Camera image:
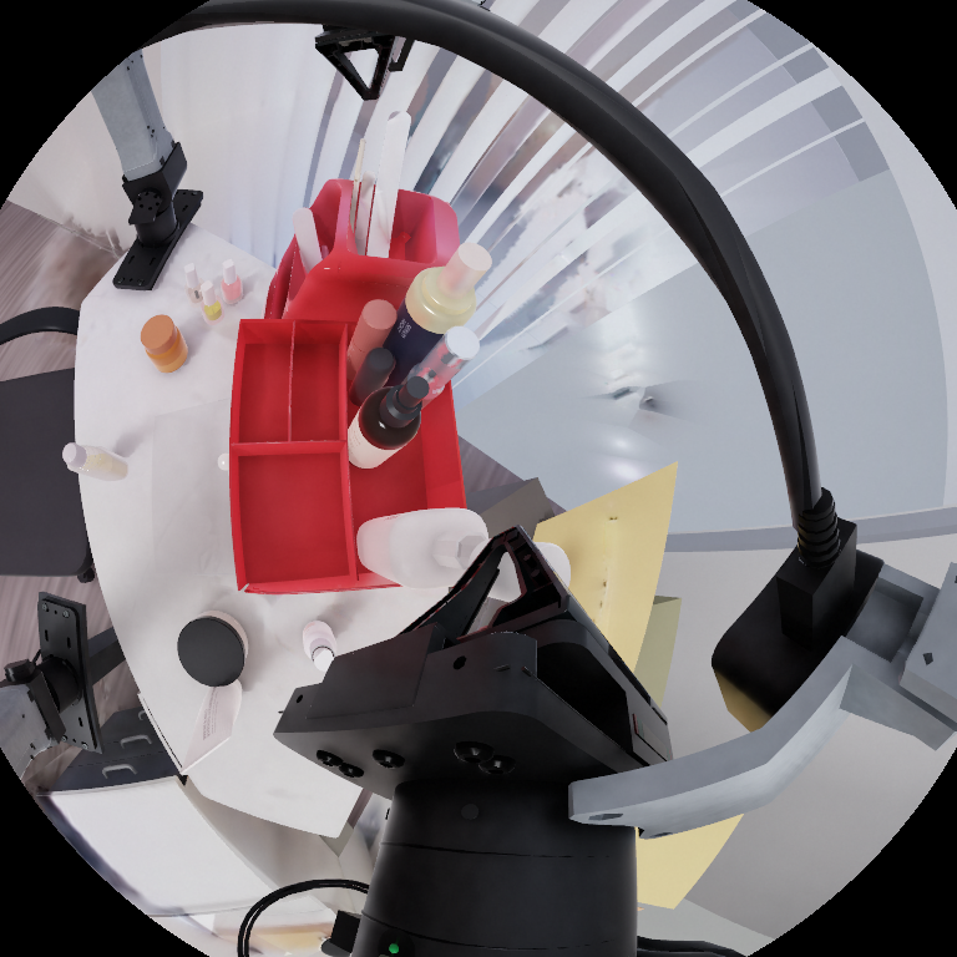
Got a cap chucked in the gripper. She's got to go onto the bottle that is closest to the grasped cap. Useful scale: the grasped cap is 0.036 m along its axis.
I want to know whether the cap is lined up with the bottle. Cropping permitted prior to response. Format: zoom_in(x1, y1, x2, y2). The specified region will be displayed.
zoom_in(430, 480, 560, 610)
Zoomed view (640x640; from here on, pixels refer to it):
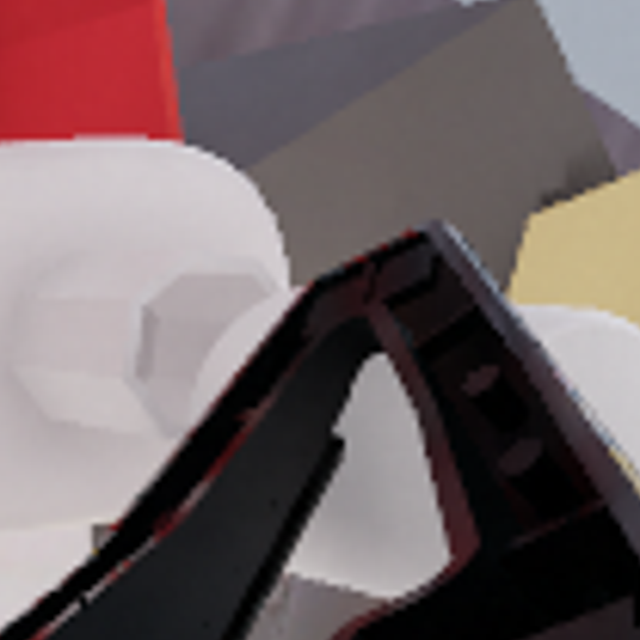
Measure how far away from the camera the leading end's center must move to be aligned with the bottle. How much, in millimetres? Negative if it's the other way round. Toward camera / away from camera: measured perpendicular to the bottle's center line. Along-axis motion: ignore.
0.6
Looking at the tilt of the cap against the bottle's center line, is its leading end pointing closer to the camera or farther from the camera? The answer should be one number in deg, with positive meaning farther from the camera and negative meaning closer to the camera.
-6
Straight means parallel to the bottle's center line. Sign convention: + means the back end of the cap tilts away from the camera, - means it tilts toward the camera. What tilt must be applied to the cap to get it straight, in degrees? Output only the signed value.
-6
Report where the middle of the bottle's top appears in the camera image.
(215, 348)
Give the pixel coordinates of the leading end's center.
(309, 429)
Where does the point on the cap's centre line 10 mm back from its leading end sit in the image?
(377, 441)
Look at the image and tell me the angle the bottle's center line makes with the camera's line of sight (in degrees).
27
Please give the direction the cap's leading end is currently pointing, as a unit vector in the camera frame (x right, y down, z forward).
[-0.55, 0.09, 0.83]
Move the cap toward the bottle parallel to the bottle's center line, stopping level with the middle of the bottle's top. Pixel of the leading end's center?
(202, 413)
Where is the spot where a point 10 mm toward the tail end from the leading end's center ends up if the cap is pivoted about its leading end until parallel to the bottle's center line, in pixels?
(367, 437)
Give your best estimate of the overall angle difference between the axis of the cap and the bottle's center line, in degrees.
6
